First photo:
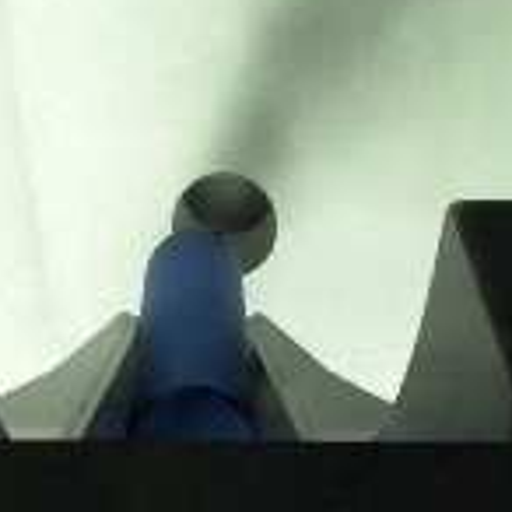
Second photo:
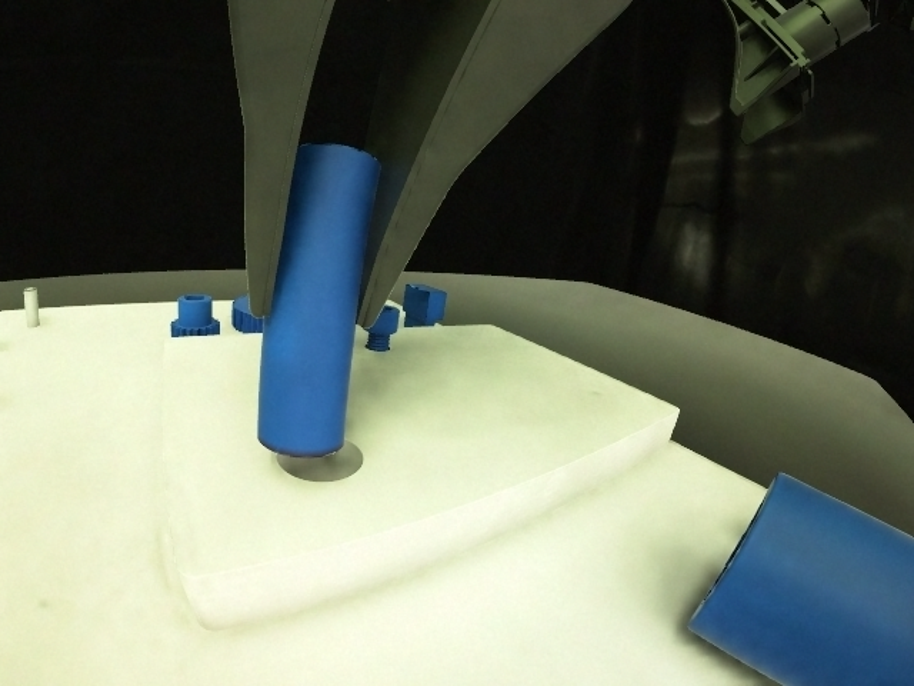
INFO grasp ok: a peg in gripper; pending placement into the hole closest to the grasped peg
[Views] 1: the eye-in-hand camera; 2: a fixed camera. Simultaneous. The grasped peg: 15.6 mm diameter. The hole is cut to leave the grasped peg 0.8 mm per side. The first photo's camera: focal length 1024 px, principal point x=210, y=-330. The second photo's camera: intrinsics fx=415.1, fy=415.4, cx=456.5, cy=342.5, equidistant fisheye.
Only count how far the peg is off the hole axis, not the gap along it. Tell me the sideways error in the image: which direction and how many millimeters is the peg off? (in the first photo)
Left, 4.0 mm
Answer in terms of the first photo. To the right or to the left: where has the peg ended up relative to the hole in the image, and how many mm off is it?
To the left, 4.0 mm
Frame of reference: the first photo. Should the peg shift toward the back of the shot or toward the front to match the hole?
Toward the front
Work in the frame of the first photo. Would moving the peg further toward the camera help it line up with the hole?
Yes
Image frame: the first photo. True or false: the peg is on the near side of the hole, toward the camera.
False
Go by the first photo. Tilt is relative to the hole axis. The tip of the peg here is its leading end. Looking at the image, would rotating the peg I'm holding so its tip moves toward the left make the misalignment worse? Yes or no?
Yes
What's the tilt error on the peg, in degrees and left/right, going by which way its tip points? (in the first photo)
3° left
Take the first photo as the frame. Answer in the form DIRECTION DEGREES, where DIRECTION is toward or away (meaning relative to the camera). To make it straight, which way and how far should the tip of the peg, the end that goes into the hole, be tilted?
toward 9
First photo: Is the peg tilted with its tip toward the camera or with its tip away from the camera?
It's tilted 9° with its tip away from the camera.
